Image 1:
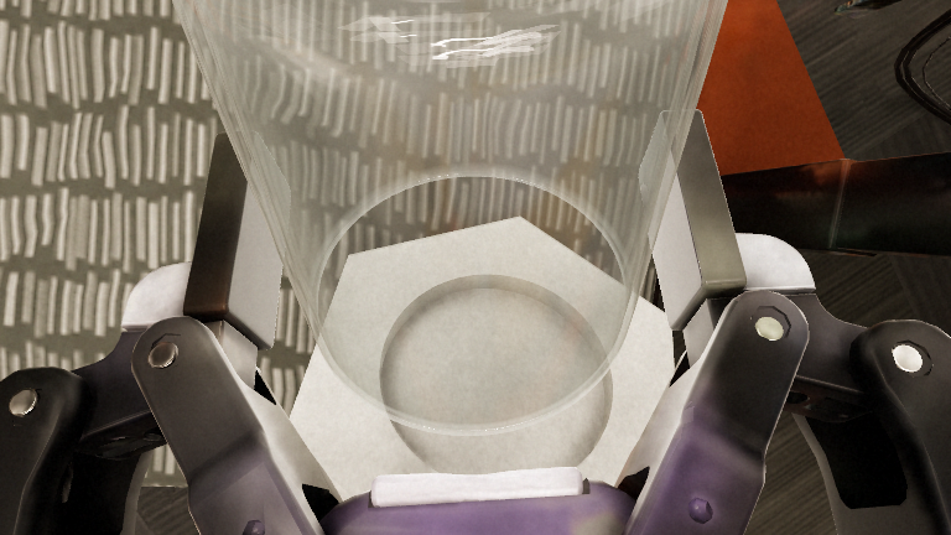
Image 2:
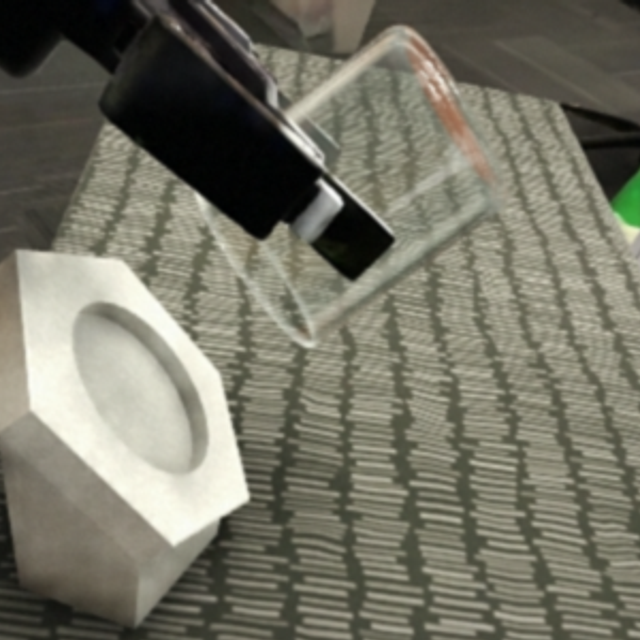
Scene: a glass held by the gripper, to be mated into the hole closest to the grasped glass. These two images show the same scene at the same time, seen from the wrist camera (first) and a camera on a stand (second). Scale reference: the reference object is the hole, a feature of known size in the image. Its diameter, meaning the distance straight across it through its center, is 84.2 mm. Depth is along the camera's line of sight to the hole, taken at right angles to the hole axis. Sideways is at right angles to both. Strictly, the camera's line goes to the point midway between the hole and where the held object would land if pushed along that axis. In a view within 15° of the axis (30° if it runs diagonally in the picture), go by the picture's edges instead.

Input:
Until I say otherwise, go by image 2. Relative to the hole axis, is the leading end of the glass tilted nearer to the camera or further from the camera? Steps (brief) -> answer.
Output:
If it were straight, the glass would be seen about 72° from end-on
It's seen about 80° from end-on
Its back end leans 80 - 72 = 8° further from the camera, so its leading end points nearer to the camera
Answer: Nearer

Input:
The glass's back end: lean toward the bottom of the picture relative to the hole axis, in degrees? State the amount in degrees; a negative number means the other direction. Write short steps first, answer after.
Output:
Leading end at (255, 265)
50 mm back along its center line: (360, 186)
If it were straight, that would be at (362, 191)
The difference has a component of 6.2 px toward the top of the picture
At about 2.72 px/mm, that's 6.2 / 2.72 = 2.3 mm
Its back end leans asin(2.3 / 50) = 3° that way, so its leading end points toward the bottom of the picture
Answer: -3

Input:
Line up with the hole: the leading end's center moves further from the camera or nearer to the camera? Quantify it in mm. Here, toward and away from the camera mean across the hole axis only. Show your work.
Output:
Image 2: leading end at (255, 265), hole at (146, 386)
Image 1: leading end at (470, 284), hole at (498, 369)
Let g be the gap along the axis, d the offset away from image 2's camera, and s the offset downward in image 2
s ≈ -16.4 mm
In image 2 it looks 63.8 mm out along the axis: 0.87 g + 0.49 d + 0.01 s = 63.8
In image 1 it looks -13.2 mm across the axis (right is positive): -0.99 d + 0.15 s = -13.2
Solving: g = 67.4 mm, d = 10.8 mm
Answer: Nearer, 10.8 mm

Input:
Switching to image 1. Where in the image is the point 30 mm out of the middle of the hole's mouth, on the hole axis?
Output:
(511, 327)

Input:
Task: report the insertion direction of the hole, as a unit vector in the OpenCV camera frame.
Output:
[-0.11, 0.59, 0.80]

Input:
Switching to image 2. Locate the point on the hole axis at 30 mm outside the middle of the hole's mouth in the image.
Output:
(198, 352)

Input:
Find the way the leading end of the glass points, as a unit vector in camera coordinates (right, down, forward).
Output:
[-0.79, 0.51, 0.33]

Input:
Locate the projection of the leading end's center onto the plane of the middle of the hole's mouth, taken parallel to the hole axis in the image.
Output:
(134, 348)

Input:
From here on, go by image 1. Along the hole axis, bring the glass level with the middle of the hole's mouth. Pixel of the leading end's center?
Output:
(450, 393)

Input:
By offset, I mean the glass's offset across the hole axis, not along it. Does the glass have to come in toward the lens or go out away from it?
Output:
out

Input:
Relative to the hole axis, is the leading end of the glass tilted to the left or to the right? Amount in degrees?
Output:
Right, 8°

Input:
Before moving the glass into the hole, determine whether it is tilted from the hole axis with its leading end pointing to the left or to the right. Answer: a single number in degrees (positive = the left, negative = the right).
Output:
-8
